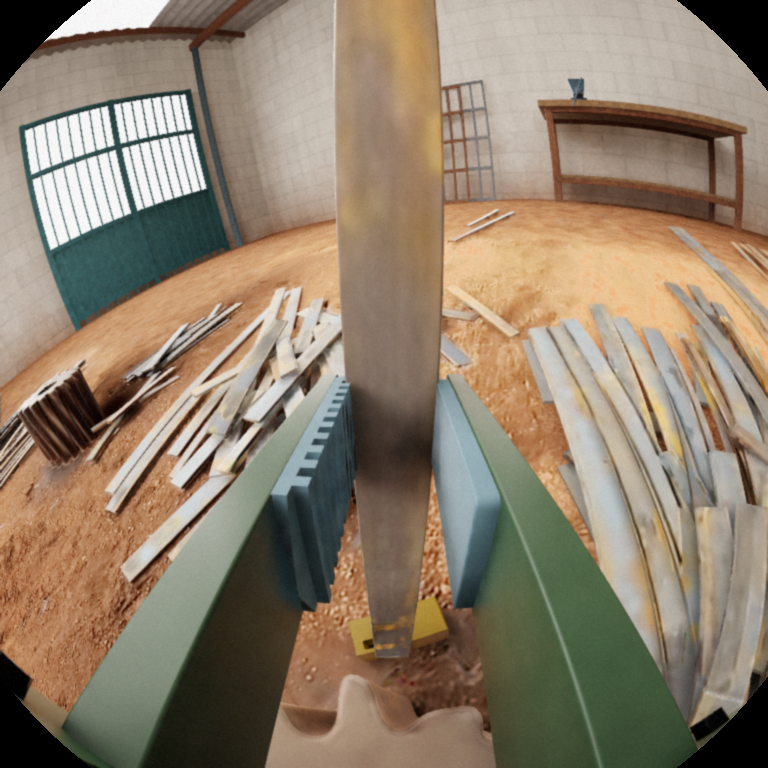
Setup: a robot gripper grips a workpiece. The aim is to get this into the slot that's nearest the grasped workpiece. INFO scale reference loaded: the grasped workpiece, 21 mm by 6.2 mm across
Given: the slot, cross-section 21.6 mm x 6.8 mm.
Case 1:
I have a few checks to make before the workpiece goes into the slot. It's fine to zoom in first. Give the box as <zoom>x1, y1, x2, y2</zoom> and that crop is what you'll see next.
<zoom>340, 580, 470, 710</zoom>
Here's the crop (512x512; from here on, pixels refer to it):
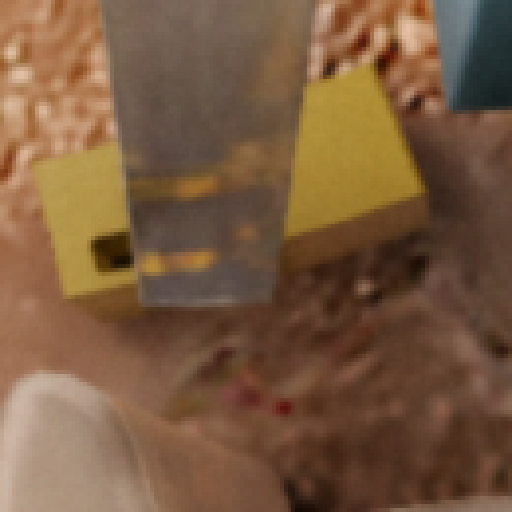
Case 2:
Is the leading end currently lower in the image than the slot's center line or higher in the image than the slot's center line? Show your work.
Leading end at [206, 288], slot at [154, 241]
Gap along the axis ≈ 7.2 mm
Pushed straight in, it lands at [213, 295]
Its miss has a component of 55.7 px down in the image
Scale that way ≈ 5.35 px/mm
Offset = 55.7 / 5.35 = 10.4 mm
Answer: Lower
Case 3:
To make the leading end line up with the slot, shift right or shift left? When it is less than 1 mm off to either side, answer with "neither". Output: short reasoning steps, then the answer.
Leading end at [206, 288], slot at [154, 241]
Gap along the axis ≈ 7.2 mm
Pushed straight in, it lands at [213, 295]
Its miss has a component of 59.0 px right
Scale that way ≈ 5.98 px/mm
Offset = 59.0 / 5.98 = 9.9 mm
Answer: Left
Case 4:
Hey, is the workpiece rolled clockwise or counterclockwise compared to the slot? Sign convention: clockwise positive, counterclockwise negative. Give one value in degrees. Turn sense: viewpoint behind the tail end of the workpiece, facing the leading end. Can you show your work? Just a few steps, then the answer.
Across its leading end, its midline runs from [140, 290] to [272, 285]
Matched to the slot, that would run from [141, 303] to [270, 273]
So it's rolled about 13° clockwise
Answer: 13
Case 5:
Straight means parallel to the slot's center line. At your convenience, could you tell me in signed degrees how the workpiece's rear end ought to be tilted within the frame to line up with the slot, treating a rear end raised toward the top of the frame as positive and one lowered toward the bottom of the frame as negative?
-7°
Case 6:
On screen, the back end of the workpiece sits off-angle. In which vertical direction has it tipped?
Up
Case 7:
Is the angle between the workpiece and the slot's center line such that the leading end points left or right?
Left
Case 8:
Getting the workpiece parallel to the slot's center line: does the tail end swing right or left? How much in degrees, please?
Left, 9 degrees
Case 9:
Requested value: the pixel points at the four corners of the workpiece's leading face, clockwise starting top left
[140, 273], [271, 269], [273, 302], [140, 307]
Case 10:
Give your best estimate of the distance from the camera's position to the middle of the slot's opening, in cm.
24.3 cm
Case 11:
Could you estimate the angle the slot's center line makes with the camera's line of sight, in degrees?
16 degrees
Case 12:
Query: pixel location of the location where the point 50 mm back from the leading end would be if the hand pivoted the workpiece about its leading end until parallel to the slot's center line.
[143, 227]
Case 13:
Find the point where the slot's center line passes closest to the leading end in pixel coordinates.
[145, 233]
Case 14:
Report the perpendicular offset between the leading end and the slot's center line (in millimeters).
14.3 mm
